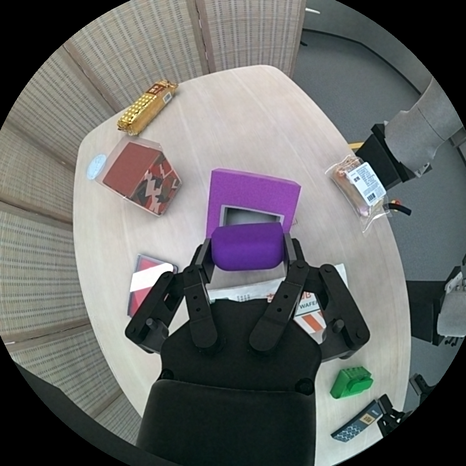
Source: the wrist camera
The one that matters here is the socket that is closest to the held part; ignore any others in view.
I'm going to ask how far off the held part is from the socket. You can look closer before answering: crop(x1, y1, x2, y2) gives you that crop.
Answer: crop(180, 180, 300, 300)
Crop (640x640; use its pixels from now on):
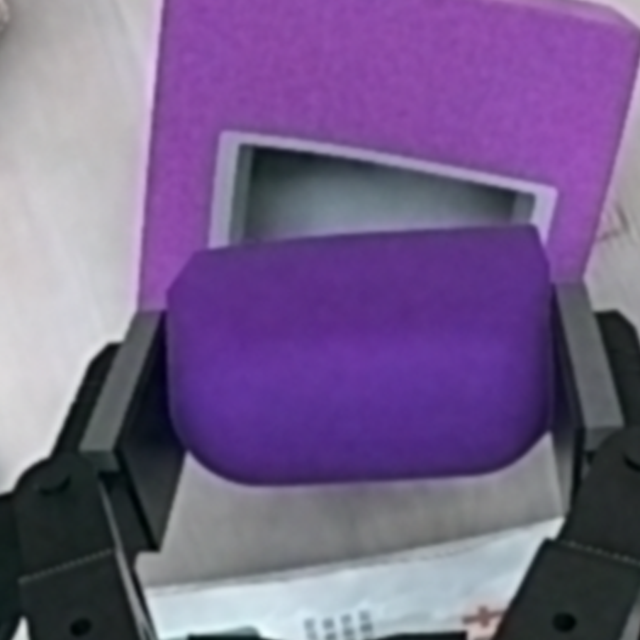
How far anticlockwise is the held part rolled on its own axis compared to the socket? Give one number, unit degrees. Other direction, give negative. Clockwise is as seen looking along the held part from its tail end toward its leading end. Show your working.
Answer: Across its leading end, its midline runs from (205, 320) to (540, 299)
Matched to the socket, that would run from (203, 279) to (535, 341)
So it's rolled about 15° anticlockwise
=> +15
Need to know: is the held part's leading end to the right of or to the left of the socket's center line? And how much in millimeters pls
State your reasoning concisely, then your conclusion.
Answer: Leading end at (370, 310), socket at (376, 236)
Gap along the axis ≈ 36.8 mm
Pushed straight in, it lands at (378, 234)
Its miss has a component of 1.2 px to the right
Scale that way ≈ 4.57 px/mm
Offset = 1.2 / 4.57 = 0.3 mm
=> Right, 0.3 mm
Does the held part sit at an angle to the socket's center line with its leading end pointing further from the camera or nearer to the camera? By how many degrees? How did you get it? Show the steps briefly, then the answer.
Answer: If it were straight, the held part would be seen about 27° from end-on
It's seen about 25° from end-on
Its tail end leans 27 - 25 = 2° nearer to the camera, so its leading end points further from the camera
=> Further, 2 deg
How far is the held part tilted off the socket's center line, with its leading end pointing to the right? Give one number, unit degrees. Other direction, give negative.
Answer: 0
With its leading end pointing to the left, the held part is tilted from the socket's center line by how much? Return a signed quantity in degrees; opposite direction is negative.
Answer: 0
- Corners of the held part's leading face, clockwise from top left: (191, 243), (538, 218), (541, 375), (217, 392)
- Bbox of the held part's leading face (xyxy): [191, 218, 541, 392]
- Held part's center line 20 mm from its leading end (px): (364, 361)
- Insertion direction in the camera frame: [0.13, -0.42, 0.90]
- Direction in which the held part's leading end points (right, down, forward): [0.14, -0.38, 0.91]
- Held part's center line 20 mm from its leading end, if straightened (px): (364, 365)
